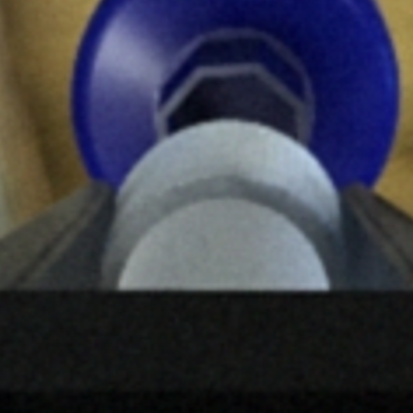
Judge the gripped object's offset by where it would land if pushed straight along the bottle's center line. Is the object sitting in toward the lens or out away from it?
out
